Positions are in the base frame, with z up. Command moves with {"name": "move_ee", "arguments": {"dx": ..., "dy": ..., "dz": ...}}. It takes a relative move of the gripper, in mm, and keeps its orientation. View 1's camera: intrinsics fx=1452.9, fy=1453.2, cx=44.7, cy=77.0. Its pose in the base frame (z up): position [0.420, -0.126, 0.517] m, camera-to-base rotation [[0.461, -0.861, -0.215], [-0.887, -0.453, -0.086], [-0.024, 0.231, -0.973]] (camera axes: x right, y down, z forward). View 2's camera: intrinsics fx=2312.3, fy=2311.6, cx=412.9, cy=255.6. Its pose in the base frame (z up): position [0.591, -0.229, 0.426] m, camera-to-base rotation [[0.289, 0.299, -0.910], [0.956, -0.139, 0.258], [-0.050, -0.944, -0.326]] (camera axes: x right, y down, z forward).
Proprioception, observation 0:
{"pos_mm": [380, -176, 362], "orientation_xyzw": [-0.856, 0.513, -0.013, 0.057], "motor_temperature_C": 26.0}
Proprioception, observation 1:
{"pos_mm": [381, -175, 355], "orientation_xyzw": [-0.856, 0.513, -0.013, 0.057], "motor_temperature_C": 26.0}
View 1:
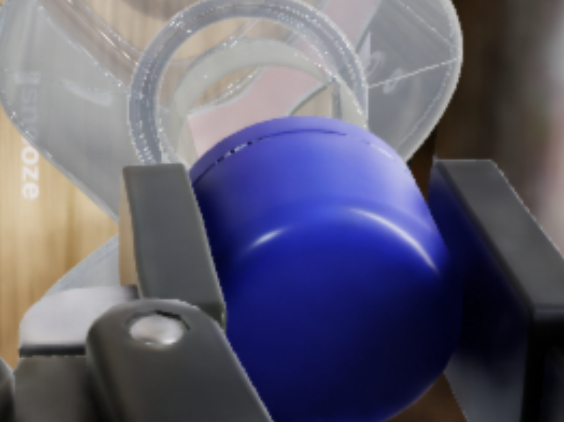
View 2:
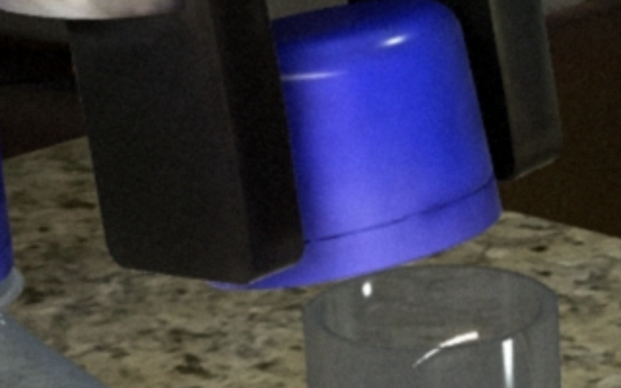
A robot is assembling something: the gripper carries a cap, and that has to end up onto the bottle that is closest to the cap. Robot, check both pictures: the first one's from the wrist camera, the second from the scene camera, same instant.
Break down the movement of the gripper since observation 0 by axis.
[1, 1, -7]

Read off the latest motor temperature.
26.0 C

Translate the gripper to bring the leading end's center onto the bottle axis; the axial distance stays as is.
{"name": "move_ee", "arguments": {"dx": 6, "dy": 6, "dz": 0}}
